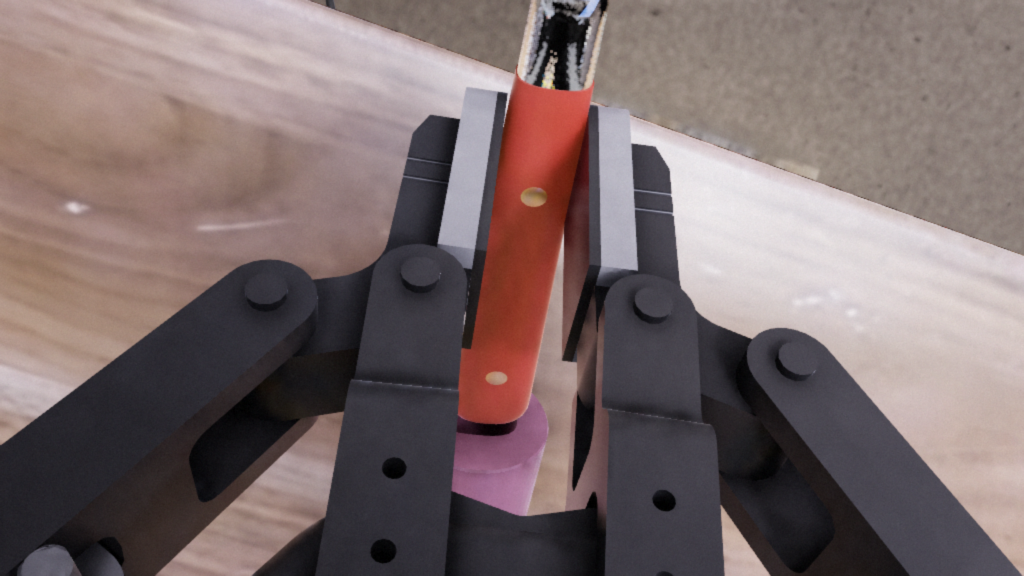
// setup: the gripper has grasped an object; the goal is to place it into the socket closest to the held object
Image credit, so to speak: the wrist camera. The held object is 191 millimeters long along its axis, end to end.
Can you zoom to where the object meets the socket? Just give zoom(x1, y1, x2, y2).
zoom(290, 170, 650, 530)
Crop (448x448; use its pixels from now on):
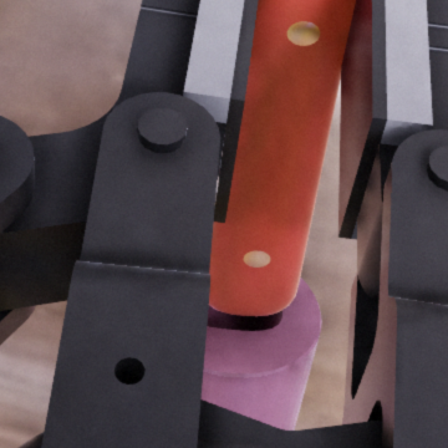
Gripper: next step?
Tilt the object's back end 11° away from the camera, pivoting on its leading end. Move the object 2 mm left and 5 mm away from the camera. Then guide it straight in.
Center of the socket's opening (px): [231, 305]
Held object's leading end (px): [243, 302]
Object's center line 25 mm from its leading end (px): [262, 210]
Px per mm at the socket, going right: 5.5
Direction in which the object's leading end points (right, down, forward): [-0.14, 0.68, 0.72]
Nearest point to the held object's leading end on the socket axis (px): [236, 280]
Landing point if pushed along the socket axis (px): [237, 328]
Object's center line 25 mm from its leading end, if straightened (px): [266, 190]
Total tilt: 11°
